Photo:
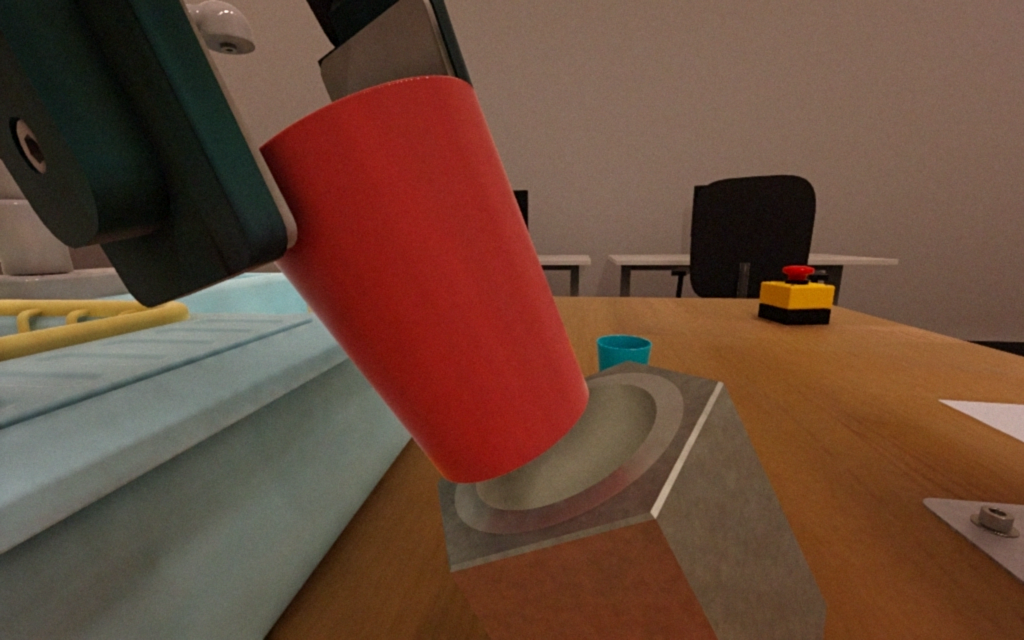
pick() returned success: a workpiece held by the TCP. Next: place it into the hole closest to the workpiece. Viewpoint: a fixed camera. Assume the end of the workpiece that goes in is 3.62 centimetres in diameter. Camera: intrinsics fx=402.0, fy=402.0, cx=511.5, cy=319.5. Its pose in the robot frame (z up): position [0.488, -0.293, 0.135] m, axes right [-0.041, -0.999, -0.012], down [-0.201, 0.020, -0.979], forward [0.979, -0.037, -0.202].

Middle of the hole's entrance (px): [561, 437]
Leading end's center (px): [513, 423]
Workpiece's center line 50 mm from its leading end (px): [373, 175]
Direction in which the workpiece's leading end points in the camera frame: [0.46, 0.87, 0.18]
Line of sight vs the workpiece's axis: 67 degrees
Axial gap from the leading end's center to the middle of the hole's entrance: 0.008 m
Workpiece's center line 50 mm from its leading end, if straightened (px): [376, 178]
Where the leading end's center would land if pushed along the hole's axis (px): [531, 457]

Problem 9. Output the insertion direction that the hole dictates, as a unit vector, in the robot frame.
[-0.06, -0.45, -0.89]

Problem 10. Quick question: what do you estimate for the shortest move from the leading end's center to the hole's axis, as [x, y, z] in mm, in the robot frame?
[2.1, -6.0, 2.9]

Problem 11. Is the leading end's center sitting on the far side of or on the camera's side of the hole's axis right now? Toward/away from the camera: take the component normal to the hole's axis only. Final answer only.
Camera's side

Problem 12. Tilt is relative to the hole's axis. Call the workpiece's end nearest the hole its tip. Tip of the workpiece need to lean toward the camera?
Yes

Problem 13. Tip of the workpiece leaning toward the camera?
No

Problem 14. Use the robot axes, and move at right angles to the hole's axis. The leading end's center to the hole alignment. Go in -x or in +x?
+x
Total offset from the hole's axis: 0.007 m
